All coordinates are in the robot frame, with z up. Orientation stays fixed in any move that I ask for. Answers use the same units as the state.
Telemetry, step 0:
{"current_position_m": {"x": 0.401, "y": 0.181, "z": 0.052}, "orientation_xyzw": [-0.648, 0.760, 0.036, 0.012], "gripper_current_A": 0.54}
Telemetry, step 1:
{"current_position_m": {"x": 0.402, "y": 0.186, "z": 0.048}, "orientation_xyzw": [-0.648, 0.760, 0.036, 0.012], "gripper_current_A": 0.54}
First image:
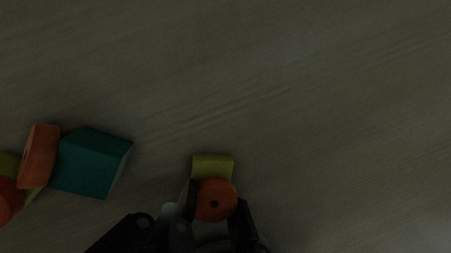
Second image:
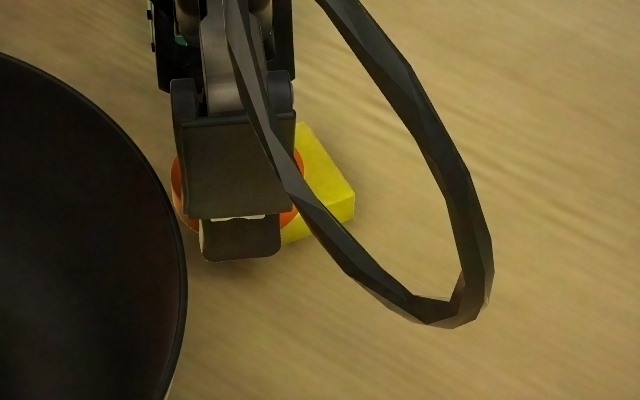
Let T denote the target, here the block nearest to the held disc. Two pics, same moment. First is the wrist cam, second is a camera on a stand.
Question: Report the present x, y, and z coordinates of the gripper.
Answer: {"x": 0.402, "y": 0.186, "z": 0.048}

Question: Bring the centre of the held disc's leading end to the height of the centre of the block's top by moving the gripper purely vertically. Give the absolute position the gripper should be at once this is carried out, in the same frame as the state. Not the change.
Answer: {"x": 0.402, "y": 0.186, "z": 0.047}

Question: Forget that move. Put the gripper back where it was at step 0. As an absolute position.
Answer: {"x": 0.401, "y": 0.181, "z": 0.052}

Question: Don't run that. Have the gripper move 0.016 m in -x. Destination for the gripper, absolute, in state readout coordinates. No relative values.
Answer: {"x": 0.386, "y": 0.186, "z": 0.048}
